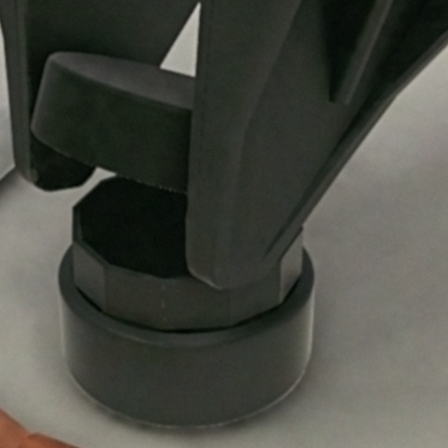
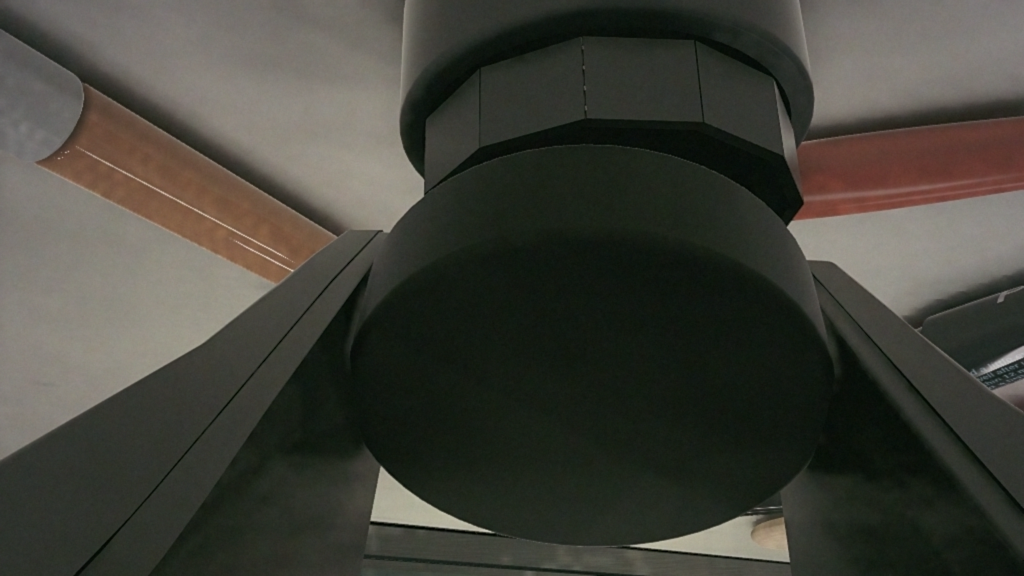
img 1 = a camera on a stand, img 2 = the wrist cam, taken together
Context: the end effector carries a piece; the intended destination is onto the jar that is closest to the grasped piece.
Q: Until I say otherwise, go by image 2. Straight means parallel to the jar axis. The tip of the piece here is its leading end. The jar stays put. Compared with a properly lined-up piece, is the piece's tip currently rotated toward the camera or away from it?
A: The tip is rotated 23° away from the camera.
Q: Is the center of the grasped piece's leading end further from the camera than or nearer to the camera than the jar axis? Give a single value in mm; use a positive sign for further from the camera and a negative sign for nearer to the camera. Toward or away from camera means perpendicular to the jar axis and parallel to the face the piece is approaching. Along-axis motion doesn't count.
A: 2.0
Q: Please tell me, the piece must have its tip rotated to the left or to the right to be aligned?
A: To the left.
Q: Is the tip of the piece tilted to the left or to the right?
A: The tip is tilted to the right.
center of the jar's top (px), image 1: [185, 217]
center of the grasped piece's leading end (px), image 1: [165, 161]
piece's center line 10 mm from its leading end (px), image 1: [179, 106]
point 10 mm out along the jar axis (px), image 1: [185, 168]
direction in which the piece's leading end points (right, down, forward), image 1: [-0.25, 0.95, 0.17]
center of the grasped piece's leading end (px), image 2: [586, 324]
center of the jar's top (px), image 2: [608, 223]
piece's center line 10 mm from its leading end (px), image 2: [585, 396]
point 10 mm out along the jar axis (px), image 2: [613, 307]
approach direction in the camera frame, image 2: [-0.01, -0.92, 0.40]
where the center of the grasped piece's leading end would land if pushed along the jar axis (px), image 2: [582, 232]
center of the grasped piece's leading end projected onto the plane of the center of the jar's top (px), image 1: [165, 215]
